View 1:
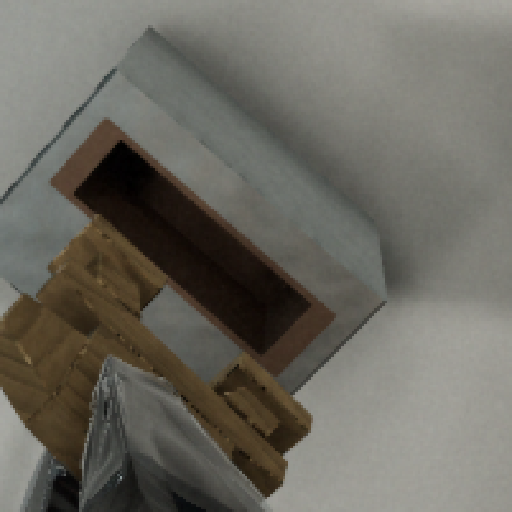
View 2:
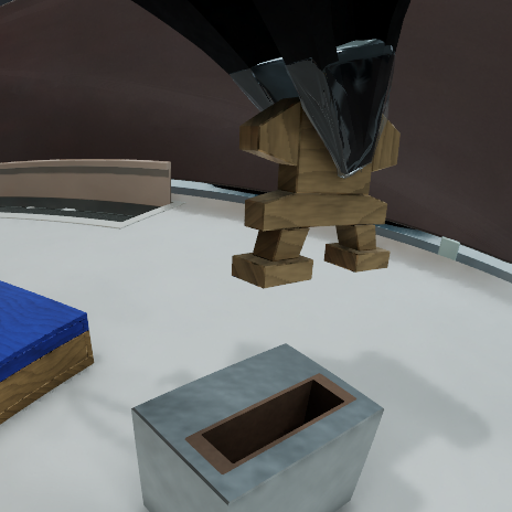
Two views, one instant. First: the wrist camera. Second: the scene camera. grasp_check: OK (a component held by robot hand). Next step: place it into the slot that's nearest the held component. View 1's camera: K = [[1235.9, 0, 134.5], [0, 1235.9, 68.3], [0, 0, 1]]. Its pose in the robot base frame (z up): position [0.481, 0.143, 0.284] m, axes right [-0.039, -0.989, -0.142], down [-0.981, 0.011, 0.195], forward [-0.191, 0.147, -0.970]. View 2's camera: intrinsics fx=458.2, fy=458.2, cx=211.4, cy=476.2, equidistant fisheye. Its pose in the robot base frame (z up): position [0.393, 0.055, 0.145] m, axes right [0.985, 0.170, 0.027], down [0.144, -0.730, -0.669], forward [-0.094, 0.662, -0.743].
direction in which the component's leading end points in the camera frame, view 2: [-0.01, 0.74, 0.67]
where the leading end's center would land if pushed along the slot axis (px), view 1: [210, 228]
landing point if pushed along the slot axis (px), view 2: [290, 426]
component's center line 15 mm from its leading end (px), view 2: [324, 211]
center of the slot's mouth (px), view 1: [191, 248]
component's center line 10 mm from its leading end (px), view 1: [169, 364]
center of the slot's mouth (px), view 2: [278, 416]

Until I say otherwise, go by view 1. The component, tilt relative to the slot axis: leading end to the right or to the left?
right
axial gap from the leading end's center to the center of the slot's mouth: 52 mm
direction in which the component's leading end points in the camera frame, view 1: [0.24, -0.23, 0.94]
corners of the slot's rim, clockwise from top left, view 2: [200, 434], [313, 379], [345, 401], [233, 464]

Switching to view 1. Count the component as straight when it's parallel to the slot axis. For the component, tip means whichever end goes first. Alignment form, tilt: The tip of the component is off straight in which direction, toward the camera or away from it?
The tip is off straight by 3° toward the camera.

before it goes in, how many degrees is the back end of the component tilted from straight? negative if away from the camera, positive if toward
-3°
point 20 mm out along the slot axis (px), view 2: [286, 364]
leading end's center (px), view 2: [318, 269]
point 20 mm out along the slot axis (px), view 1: [181, 285]
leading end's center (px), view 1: [183, 335]

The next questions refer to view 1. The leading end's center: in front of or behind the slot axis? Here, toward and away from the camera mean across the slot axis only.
in front

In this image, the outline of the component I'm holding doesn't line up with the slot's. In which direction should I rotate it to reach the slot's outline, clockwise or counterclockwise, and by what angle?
Counterclockwise, 2°.
